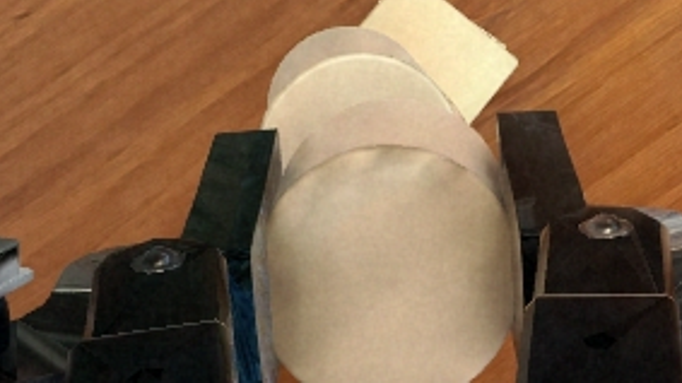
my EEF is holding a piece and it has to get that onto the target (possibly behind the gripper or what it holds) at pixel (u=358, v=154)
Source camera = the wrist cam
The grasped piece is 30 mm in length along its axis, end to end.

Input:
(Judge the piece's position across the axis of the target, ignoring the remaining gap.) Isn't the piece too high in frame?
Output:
No
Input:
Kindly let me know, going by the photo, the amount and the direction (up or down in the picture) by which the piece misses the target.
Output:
Down, 6 mm
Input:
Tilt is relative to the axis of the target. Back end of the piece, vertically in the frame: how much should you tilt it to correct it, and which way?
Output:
9°, up
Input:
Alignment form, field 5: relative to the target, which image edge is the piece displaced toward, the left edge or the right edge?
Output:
Right edge
